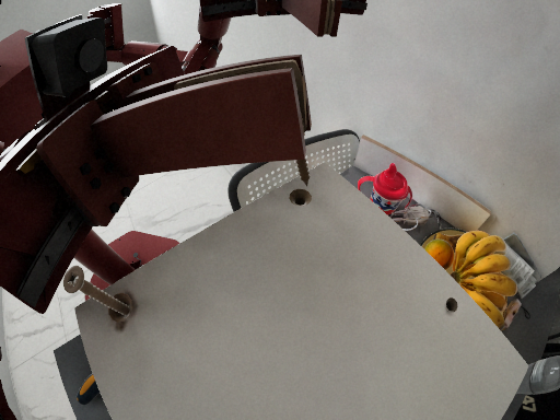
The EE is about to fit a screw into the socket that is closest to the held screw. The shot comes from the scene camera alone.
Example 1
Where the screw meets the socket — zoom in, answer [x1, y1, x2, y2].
[250, 140, 360, 250]
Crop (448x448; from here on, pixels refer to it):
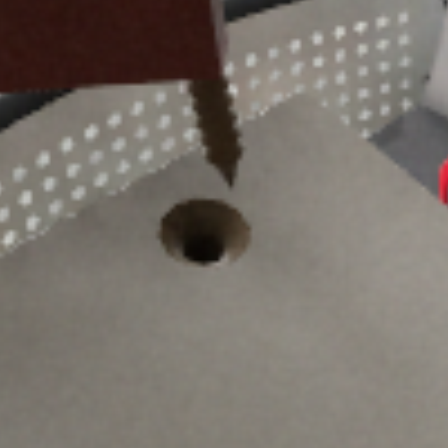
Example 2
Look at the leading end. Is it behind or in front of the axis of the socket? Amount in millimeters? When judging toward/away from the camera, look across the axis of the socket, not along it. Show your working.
Leading end at (232, 190), socket at (204, 232)
Gap along the axis ≈ 0.7 mm
Pushed straight in, it lands at (232, 195)
Its miss has a component of 39.1 px away from the viewer
Scale that way ≈ 8.82 px/mm
Offset = 39.1 / 8.82 = 4.4 mm
Answer: 4.4 mm behind
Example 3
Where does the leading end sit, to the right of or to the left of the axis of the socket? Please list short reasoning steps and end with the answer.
Leading end at (232, 190), socket at (204, 232)
Gap along the axis ≈ 0.7 mm
Pushed straight in, it lands at (232, 195)
Its miss has a component of 24.2 px to the right
Scale that way ≈ 11.82 px/mm
Offset = 24.2 / 11.82 = 2.0 mm
Answer: right
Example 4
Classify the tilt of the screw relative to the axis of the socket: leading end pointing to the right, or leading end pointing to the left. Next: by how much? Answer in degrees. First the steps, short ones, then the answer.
Leading end at (232, 190)
10 mm back along its center line: (212, 103)
If it were straight, that would be at (240, 105)
The difference has a component of 28.6 px to the left
At about 12.77 px/mm, that's 28.6 / 12.77 = 2.2 mm
Its top leans asin(2.2 / 10) = 13° that way, so its leading end points to the right
Answer: 13° right
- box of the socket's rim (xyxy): [166, 204, 243, 262]
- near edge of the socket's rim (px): (201, 263)
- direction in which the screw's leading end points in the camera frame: [0.24, 0.62, 0.75]
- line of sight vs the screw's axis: 45°
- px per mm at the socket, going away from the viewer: 9.1
